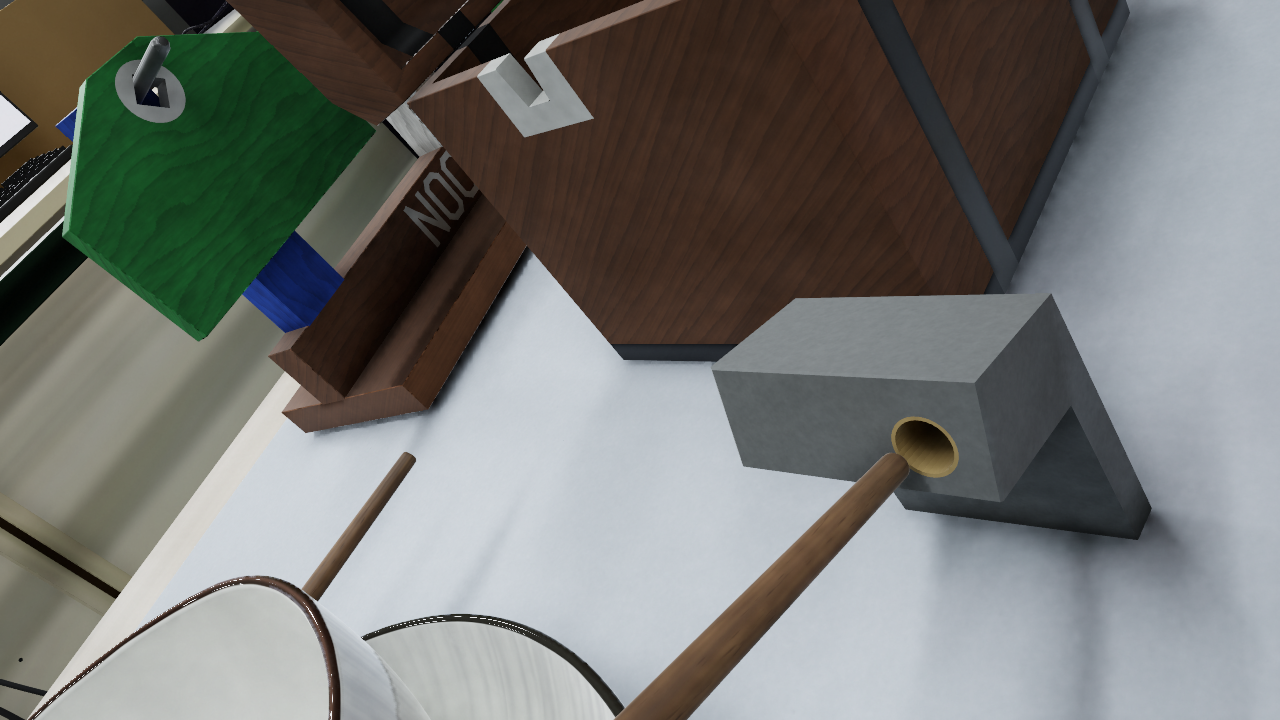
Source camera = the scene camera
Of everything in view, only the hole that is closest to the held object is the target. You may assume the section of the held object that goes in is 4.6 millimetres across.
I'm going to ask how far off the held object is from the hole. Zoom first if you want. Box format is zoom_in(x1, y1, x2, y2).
zoom_in(740, 380, 990, 630)
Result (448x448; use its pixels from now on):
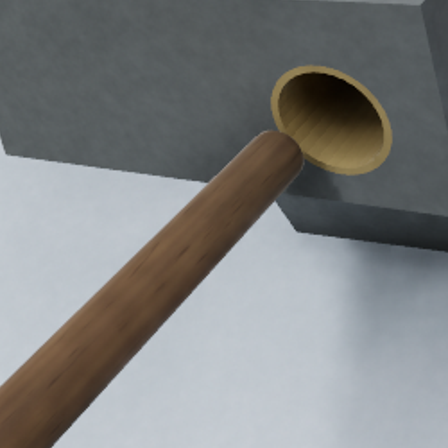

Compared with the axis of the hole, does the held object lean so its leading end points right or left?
Right

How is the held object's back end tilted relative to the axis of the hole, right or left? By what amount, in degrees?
2° left

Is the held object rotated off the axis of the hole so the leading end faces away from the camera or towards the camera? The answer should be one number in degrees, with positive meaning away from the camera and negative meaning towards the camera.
2

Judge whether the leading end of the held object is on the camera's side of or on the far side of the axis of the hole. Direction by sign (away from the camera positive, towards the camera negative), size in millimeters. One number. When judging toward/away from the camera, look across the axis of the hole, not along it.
5

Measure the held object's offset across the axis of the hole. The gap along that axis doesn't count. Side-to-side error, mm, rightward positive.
-1 mm

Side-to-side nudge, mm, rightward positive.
1 mm
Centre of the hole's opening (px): (330, 120)
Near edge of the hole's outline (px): (357, 88)
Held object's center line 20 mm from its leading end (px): (148, 289)
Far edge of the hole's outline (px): (303, 151)
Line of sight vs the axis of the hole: 43°
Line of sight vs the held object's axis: 43°
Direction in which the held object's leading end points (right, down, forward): [0.65, -0.43, 0.63]
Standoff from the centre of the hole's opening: 1 mm
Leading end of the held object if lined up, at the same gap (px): (323, 128)
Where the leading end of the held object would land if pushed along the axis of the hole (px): (289, 142)
